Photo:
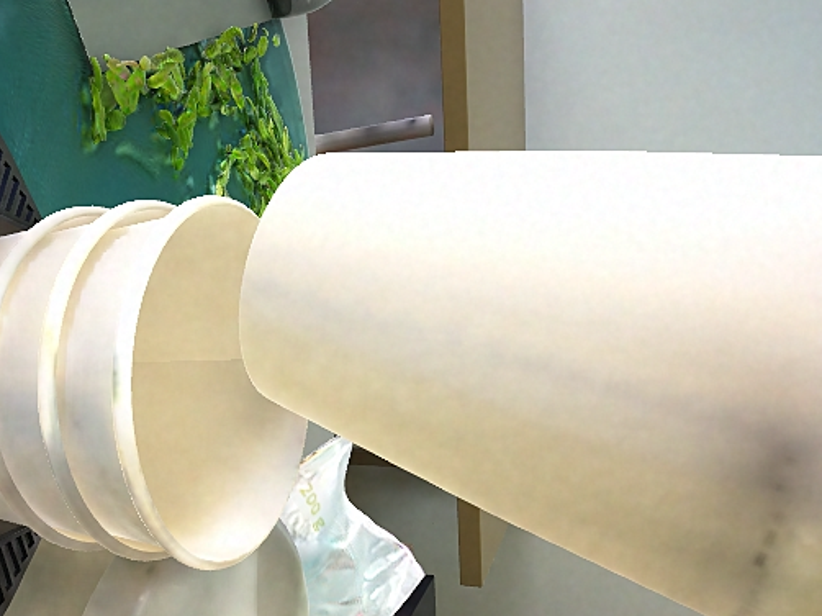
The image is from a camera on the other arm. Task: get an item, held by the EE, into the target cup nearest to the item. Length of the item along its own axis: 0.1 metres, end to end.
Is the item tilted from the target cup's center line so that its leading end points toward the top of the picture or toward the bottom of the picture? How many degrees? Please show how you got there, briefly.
Leading end at (310, 282)
50 mm back along its center line: (548, 340)
If it were straight, that would be at (562, 267)
The difference has a component of 73.1 px toward the bottom of the picture
At about 5.57 px/mm, that's 73.1 / 5.57 = 13.1 mm
Its rear end leans asin(13.1 / 50) = 15° that way, so its leading end points toward the top of the picture
Final answer: up, 15 deg

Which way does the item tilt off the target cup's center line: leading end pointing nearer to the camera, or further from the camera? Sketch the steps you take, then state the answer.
If it were straight, the item would be seen about 67° from end-on
It's seen about 62° from end-on
Its rear end leans 67 - 62 = 5° nearer to the camera, so its leading end points further from the camera
Final answer: further

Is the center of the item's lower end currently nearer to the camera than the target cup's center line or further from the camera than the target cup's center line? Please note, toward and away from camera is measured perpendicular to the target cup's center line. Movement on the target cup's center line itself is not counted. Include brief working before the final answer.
Leading end at (310, 282), target cup at (236, 383)
Gap along the axis ≈ 16.8 mm
Pushed straight in, it lands at (239, 286)
Its miss has a component of 5.9 px further from the camera
Scale that way ≈ 2.2 px/mm
Offset = 5.9 / 2.2 = 2.7 mm
Final answer: further

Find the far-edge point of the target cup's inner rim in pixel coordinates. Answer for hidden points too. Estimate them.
(306, 373)

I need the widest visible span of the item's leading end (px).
255 px

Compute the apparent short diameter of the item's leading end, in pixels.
120 px

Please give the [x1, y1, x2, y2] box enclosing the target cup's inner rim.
[130, 206, 305, 559]

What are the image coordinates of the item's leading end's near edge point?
(241, 272)

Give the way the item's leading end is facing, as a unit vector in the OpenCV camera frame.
[-0.85, -0.28, 0.45]

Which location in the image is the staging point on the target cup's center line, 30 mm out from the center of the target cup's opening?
(367, 384)
